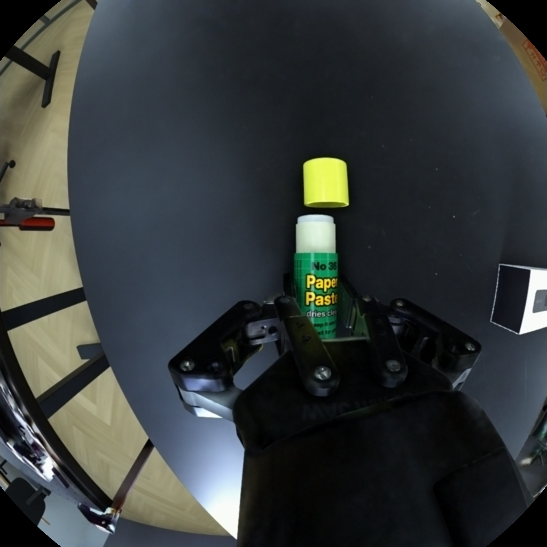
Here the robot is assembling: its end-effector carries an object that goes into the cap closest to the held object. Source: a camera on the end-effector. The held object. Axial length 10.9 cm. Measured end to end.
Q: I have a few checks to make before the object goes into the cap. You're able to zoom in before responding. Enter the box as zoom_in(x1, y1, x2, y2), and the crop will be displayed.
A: zoom_in(250, 180, 450, 380)
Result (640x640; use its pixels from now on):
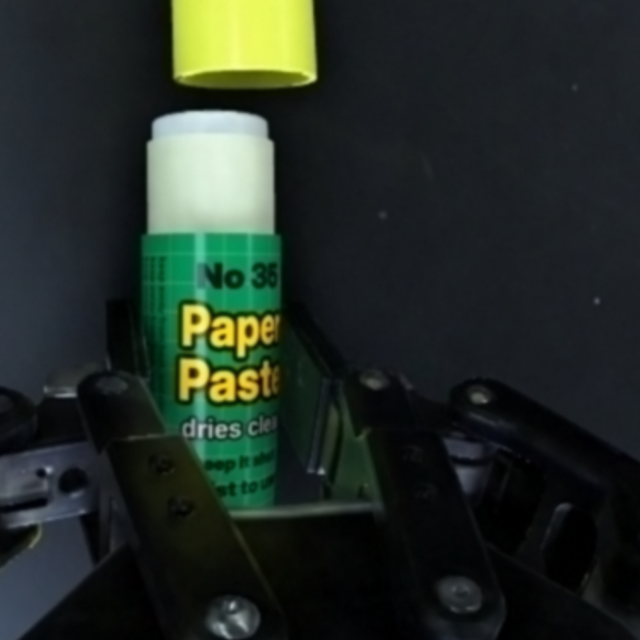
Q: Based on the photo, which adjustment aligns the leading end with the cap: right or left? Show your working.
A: Leading end at (209, 121), cap at (245, 79)
Gap along the axis ≈ 8.7 mm
Pushed straight in, it lands at (208, 81)
Its miss has a component of 36.5 px left
Scale that way ≈ 4.66 px/mm
Offset = 36.5 / 4.66 = 7.8 mm
Final answer: right
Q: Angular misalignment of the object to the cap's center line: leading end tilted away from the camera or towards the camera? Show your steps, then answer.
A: Leading end at (209, 121)
50 mm back along its center line: (210, 354)
If it were straight, that would be at (210, 350)
The difference has a component of 4.6 px towards the camera
At about 0.97 px/mm, that's 4.6 / 0.97 = 4.7 mm
Its rear end leans asin(4.7 / 50) = 5° that way, so its leading end points away from the camera
Final answer: away
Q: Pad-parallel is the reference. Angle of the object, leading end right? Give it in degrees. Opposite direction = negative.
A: 0
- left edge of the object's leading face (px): (152, 122)
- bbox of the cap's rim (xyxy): [180, 69, 310, 88]
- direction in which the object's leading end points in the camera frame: [0.00, -1.00, -0.05]
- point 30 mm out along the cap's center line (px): (247, 220)
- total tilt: 5°
